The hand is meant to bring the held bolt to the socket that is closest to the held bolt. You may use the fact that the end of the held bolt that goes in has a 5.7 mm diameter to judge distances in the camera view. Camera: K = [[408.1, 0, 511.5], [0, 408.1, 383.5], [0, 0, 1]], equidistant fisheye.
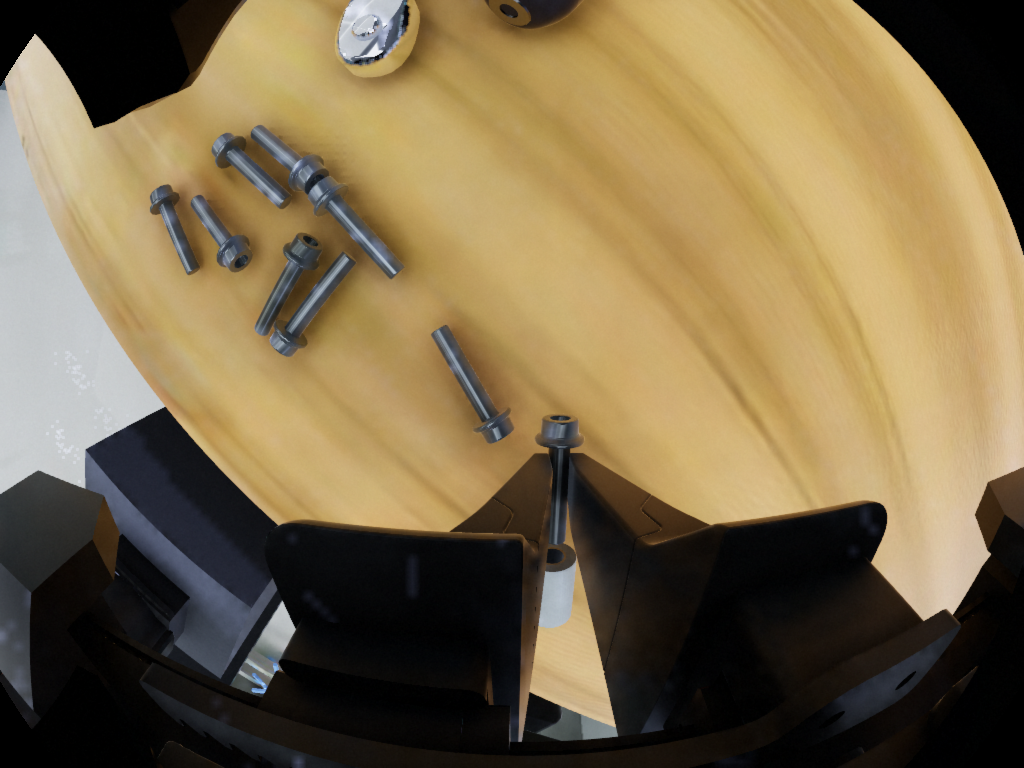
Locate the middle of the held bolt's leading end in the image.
(555, 540)
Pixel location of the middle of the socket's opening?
(552, 556)
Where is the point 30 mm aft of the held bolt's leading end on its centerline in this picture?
(559, 441)
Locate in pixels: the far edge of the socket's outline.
(552, 548)
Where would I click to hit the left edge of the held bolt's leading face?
(545, 539)
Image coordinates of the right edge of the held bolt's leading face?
(565, 540)
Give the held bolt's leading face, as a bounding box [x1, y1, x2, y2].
[545, 535, 565, 545]
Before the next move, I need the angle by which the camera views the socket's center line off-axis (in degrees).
49.6°
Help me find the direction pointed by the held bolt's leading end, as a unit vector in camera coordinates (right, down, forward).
[0.00, 0.99, 0.17]
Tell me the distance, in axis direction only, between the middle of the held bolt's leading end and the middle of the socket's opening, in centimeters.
0.48 cm
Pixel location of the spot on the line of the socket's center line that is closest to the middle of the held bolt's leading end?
(552, 543)
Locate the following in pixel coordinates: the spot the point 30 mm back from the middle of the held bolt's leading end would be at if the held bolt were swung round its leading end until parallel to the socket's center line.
(559, 446)
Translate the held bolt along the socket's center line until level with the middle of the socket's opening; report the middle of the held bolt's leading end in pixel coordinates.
(554, 552)
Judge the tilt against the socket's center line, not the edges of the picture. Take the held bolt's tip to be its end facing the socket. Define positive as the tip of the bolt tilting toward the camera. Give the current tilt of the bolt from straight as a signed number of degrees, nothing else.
6.7
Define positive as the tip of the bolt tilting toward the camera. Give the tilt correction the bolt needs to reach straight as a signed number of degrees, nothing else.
-6.7
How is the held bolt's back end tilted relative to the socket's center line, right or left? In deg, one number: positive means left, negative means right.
-0.2
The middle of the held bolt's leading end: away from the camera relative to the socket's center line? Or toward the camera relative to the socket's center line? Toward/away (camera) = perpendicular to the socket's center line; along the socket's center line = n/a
Away
